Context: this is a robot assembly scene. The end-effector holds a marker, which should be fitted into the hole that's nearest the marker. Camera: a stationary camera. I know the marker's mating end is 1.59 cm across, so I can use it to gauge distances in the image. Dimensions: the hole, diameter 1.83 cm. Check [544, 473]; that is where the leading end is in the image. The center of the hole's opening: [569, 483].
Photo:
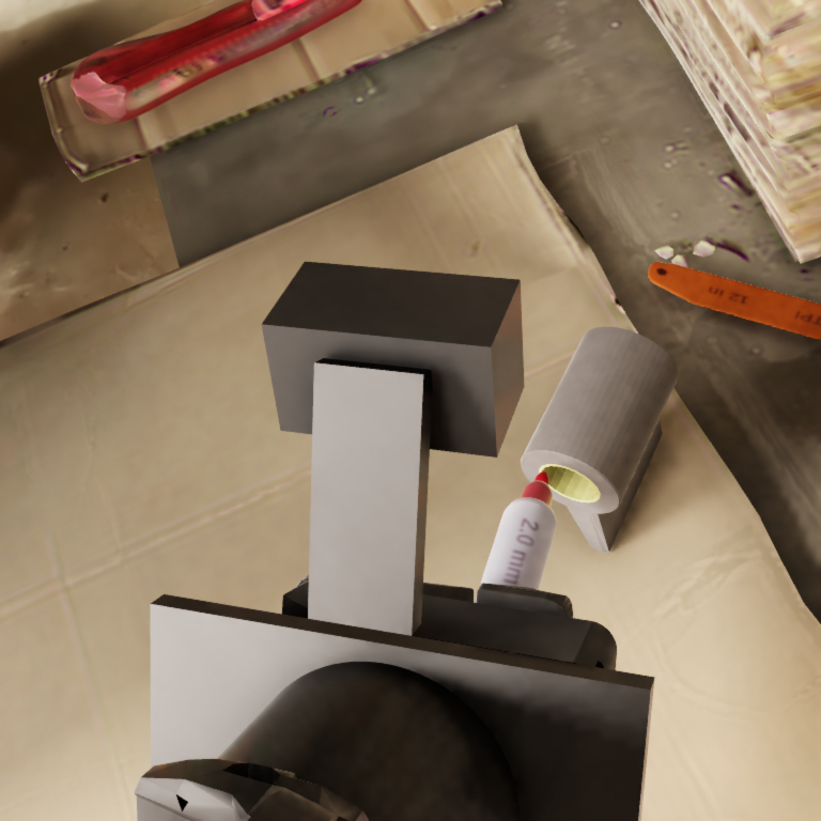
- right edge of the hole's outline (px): [596, 496]
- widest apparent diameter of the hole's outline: 60 px
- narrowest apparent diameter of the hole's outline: 25 px
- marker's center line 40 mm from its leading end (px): [514, 572]
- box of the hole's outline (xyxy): [541, 466, 597, 500]
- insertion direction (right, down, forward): [0.45, -0.79, 0.42]
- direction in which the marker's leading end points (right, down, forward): [0.28, -0.67, 0.69]
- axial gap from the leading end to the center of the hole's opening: 3.3 mm
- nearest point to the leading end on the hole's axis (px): [564, 492]
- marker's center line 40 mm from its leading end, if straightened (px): [488, 585]
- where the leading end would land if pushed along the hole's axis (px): [548, 464]

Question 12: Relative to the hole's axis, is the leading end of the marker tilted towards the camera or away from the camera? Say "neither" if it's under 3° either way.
away

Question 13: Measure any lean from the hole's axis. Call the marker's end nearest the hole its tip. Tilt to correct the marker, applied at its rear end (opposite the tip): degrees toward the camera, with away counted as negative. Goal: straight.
-18°

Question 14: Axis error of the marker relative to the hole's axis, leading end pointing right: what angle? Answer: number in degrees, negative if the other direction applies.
-7

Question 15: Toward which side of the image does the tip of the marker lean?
Left

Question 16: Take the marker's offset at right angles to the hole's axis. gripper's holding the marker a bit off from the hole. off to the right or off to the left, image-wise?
to the left

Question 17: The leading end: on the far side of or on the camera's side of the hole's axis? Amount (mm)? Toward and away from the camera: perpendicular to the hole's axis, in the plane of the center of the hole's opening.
camera's side, 5.9 mm

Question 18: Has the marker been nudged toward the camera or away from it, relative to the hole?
Toward it
